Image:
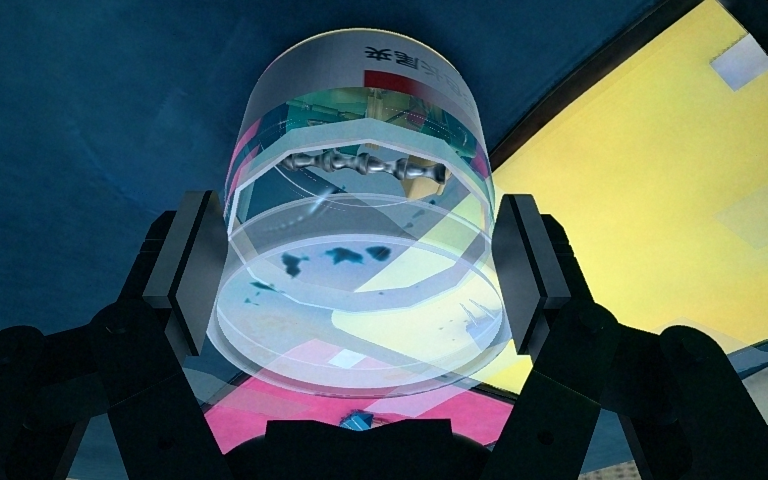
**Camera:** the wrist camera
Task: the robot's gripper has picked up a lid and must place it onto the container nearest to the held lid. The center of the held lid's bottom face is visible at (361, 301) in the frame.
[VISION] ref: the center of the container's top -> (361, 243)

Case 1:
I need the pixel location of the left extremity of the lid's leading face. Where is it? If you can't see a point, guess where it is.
(211, 298)

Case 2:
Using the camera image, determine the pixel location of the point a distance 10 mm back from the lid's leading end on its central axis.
(361, 325)

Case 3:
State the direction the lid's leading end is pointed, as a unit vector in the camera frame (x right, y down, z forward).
[-0.01, -0.75, 0.66]

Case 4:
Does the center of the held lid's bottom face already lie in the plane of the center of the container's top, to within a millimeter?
no

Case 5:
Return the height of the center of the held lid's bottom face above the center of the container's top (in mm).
20

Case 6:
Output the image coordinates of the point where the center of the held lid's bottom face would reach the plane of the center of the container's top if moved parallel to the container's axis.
(362, 255)

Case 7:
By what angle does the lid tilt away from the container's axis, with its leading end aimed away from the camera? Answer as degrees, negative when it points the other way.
1

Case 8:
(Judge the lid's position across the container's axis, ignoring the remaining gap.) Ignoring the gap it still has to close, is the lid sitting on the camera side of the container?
No
